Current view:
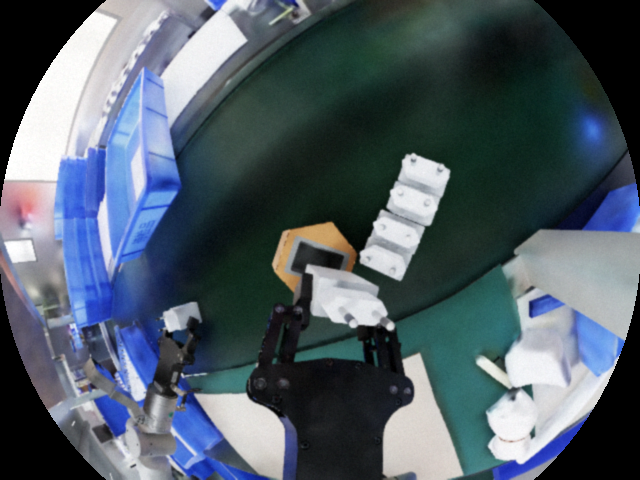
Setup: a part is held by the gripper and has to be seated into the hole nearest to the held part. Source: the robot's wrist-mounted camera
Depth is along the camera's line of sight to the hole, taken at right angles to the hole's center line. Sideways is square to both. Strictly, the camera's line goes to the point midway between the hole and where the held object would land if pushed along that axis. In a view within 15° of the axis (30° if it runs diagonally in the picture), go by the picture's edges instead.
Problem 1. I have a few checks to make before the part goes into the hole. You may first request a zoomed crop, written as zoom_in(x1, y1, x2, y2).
zoom_in(270, 220, 420, 370)
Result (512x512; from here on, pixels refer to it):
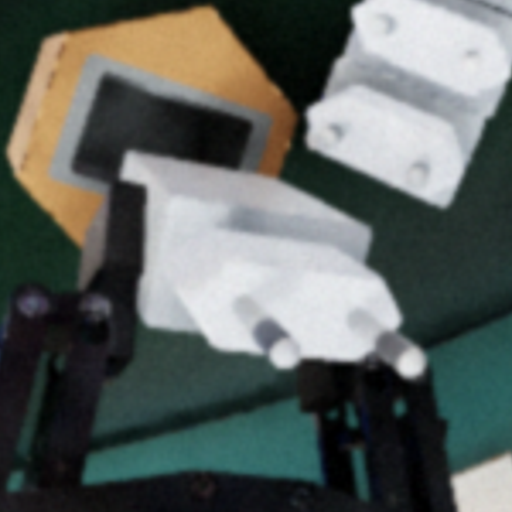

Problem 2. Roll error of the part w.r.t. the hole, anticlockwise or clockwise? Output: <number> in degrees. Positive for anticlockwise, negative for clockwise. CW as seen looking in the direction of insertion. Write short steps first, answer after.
Across its leading end, its midline runs from [183, 260] to [205, 164]
Matched to the hole, that would run from [177, 258] to [210, 166]
So it's rolled about 7° anticlockwise
Final answer: +7

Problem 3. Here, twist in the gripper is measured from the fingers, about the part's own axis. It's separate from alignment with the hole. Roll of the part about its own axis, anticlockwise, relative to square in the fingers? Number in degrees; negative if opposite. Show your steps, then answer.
Across its leading end, its midline runs from [183, 260] to [205, 164]
Square in the fingers, that would run from [180, 259] to [208, 165]
So it's rolled about 4° anticlockwise
Final answer: +4

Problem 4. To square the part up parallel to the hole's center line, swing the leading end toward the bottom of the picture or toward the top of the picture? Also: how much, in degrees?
3° down

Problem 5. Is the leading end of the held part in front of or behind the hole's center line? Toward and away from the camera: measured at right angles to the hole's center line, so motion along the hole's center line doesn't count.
Behind

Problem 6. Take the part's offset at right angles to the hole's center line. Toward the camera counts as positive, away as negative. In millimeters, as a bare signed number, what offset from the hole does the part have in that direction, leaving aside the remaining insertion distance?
-12.6

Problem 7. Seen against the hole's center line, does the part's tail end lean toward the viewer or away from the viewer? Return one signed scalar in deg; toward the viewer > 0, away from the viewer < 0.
+2
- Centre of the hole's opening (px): [164, 146]
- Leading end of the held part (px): [194, 212]
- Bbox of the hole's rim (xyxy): [69, 69, 254, 218]
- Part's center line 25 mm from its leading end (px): [224, 241]
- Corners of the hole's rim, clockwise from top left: [103, 69], [254, 122], [222, 218], [69, 171]
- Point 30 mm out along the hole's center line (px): [203, 163]
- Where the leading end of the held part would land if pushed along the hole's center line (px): [188, 209]
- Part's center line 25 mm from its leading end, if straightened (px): [230, 237]
